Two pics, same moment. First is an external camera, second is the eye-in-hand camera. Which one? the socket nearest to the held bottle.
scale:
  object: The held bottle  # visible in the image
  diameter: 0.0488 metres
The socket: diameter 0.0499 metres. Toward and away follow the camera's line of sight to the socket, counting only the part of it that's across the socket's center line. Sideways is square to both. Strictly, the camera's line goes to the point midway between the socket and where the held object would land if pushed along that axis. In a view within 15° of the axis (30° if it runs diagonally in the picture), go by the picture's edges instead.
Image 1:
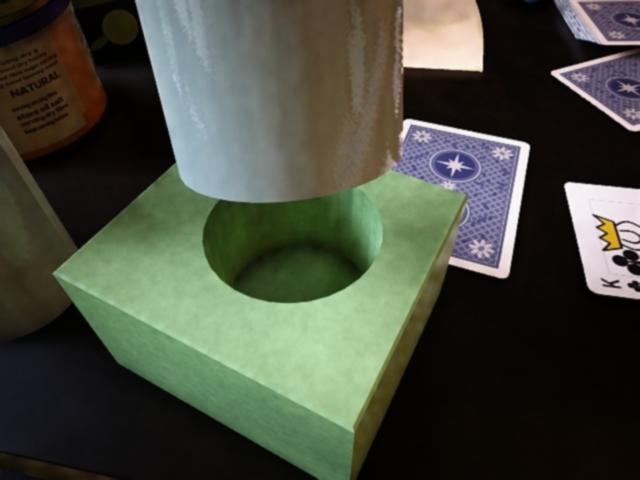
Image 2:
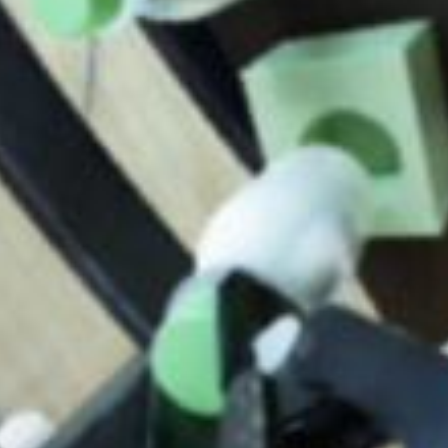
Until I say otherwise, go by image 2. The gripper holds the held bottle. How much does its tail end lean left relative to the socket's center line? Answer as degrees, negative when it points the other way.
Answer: -1
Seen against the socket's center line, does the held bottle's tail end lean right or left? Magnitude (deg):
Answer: right, 1 degree
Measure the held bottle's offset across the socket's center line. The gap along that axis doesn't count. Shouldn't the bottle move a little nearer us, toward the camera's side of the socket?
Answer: Yes
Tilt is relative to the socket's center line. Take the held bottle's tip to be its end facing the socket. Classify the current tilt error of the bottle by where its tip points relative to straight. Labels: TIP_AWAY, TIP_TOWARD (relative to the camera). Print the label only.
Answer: TIP_AWAY
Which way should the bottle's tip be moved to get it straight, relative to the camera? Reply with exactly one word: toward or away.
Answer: toward
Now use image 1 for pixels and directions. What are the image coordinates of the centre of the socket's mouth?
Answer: (292, 227)
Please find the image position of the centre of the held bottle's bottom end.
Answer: (291, 153)
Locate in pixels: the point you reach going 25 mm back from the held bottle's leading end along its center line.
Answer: (276, 32)
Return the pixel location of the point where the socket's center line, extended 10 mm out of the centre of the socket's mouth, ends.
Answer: (290, 202)
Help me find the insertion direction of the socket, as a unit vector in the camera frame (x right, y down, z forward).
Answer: [0.02, 0.65, 0.76]
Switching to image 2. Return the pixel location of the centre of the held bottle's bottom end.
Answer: (318, 201)
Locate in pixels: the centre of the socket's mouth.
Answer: (348, 161)
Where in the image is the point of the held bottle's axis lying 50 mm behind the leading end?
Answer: (297, 231)
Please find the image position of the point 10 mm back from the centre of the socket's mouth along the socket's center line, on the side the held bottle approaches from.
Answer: (341, 170)
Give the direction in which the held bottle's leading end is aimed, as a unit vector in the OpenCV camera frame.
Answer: [0.17, -0.15, 0.97]
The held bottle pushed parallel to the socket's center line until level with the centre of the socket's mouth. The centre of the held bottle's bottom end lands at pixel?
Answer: (341, 171)
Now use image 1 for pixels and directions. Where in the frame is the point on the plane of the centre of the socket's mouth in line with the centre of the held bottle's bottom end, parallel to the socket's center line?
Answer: (298, 244)
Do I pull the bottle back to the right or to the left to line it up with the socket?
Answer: left
